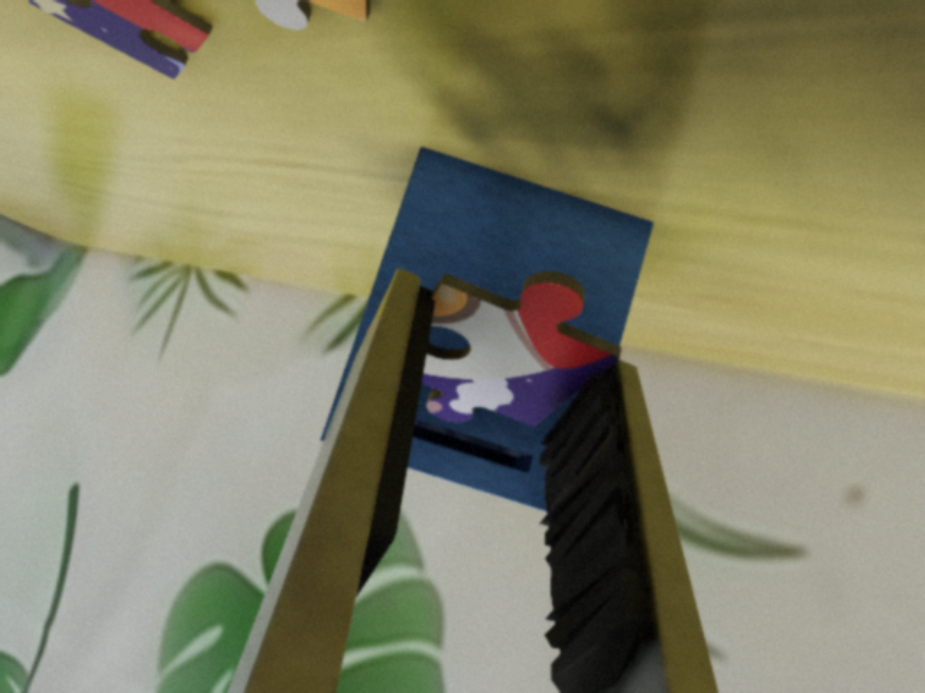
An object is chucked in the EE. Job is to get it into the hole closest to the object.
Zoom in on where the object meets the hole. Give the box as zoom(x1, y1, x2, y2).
zoom(270, 260, 590, 580)
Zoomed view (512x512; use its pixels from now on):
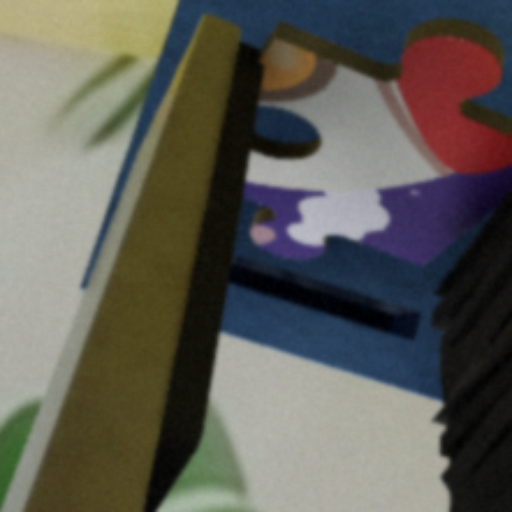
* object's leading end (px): [276, 246]
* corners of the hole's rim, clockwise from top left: [193, 241], [421, 313], [413, 340], [184, 268]
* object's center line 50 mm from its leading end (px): [470, 40]
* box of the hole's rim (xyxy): [184, 241, 421, 340]
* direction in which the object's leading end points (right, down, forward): [-0.36, 0.44, 0.82]
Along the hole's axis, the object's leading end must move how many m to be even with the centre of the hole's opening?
Hard to tell when looking along the axis: probably 0.0070 to 0.0240 m. A look from the side would help.
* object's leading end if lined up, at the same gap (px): [311, 287]
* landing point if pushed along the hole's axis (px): [271, 253]
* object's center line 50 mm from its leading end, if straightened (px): [307, 206]
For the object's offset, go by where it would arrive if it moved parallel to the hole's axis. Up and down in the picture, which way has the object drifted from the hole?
Up
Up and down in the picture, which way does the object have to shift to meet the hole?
Down
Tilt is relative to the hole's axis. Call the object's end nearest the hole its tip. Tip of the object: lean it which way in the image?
Right
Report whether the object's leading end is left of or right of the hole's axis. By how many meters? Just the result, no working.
left, 0.0042 m
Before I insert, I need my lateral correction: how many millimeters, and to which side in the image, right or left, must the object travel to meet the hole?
4.2 mm, right
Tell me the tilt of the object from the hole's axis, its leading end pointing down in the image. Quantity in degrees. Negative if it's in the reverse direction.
18
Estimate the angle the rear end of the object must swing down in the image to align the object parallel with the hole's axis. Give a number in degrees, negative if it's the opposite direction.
18
